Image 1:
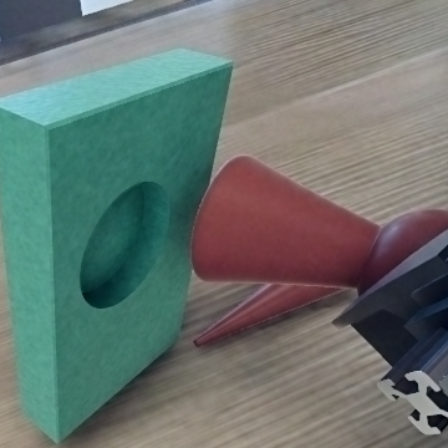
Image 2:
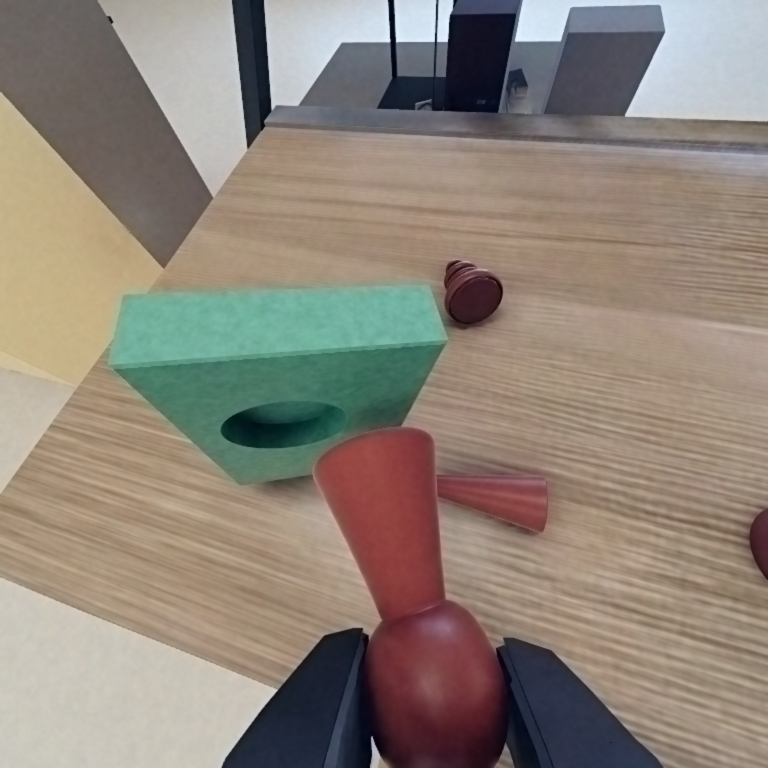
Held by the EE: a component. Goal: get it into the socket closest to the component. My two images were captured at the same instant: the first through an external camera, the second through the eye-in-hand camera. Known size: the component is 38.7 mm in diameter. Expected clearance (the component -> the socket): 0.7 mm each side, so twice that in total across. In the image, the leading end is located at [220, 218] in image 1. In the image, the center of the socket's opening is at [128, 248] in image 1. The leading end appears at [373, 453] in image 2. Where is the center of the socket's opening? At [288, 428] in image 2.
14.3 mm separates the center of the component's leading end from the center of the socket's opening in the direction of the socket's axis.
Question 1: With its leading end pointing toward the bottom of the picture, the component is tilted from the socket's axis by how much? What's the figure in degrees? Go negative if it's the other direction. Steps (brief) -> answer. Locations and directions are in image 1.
Leading end at [220, 218]
30 mm back along its center line: [322, 248]
If it were straight, that would be at [316, 260]
The difference has a component of 13.7 px toward the top of the picture
At about 3.85 px/mm, that's 13.7 / 3.85 = 3.6 mm
Its tail end leans asin(3.6 / 30) = 7° that way, so its leading end points toward the bottom of the picture
Final answer: 7

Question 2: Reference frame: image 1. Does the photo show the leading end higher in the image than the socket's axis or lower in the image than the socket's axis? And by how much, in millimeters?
higher, 19.5 mm

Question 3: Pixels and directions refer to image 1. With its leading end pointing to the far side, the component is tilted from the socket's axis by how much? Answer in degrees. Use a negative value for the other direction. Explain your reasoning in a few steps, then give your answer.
Leading end at [220, 218]
30 mm back along its center line: [322, 248]
If it were straight, that would be at [316, 260]
The difference has a component of 0.2 px to the near side
At about 0.78 px/mm, that's 0.2 / 0.78 = 0.3 mm
Its tail end leans asin(0.3 / 30) = 1° that way, so its leading end points to the far side
Final answer: 1

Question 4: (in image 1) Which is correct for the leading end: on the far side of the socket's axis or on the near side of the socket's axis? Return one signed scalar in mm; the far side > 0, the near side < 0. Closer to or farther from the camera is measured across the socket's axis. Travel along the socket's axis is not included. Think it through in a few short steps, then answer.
Image 1: leading end at [220, 218], socket at [128, 248]
Image 2: leading end at [373, 453], socket at [288, 428]
Let g be the gap along the axis, d the offset away from image 1's camera, and s the offset downward in image 1
s ≈ -19.5 mm
In image 1 it looks 20.5 mm out along the axis: 0.87 g + 0.5 d + 0.04 s = 20.5
In image 2 it looks 25.3 mm across the axis (right is positive): 0.85 d - 0.53 s = 25.3
Solving: g = 14.3 mm, d = 17.6 mm
Final answer: 17.6
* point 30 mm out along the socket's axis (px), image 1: [215, 294]
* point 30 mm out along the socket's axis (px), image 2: [294, 524]
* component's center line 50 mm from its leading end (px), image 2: [426, 648]
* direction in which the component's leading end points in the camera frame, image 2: [-0.27, -0.81, 0.52]
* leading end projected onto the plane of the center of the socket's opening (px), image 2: [366, 412]
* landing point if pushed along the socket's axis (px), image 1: [181, 201]
